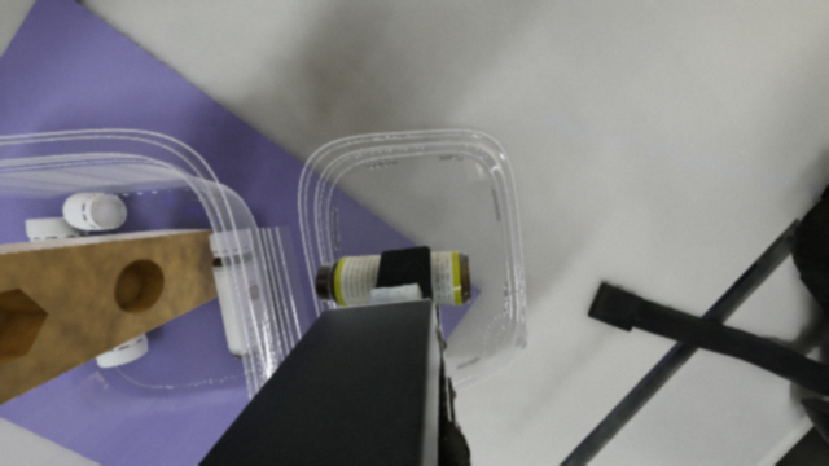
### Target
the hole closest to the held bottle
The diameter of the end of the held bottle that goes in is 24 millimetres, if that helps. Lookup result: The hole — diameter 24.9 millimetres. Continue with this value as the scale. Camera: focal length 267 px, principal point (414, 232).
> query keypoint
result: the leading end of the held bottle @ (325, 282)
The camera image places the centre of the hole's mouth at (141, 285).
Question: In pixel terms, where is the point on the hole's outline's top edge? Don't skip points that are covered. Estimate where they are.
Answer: (145, 258)

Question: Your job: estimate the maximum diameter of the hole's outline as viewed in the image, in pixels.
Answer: 58 px

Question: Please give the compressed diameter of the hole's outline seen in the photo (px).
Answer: 46 px

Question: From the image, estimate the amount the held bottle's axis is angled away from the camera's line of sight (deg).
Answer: 60.9°

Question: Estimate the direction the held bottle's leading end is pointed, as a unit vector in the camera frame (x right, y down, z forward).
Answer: [-0.98, 0.07, 0.18]

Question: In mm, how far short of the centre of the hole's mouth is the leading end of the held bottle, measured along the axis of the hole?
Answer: 84.1 mm

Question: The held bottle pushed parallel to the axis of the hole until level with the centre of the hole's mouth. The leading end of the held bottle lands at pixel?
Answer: (141, 284)

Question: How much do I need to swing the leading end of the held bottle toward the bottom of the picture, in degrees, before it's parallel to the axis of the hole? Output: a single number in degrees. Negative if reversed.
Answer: -1.2

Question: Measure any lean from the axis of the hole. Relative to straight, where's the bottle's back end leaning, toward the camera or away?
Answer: It's leaning toward the camera.

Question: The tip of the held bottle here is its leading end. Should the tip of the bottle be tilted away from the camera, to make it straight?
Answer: No

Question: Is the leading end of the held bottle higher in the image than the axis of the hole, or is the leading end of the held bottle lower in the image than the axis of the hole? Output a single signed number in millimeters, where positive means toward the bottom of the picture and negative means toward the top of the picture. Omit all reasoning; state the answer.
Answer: -0.4
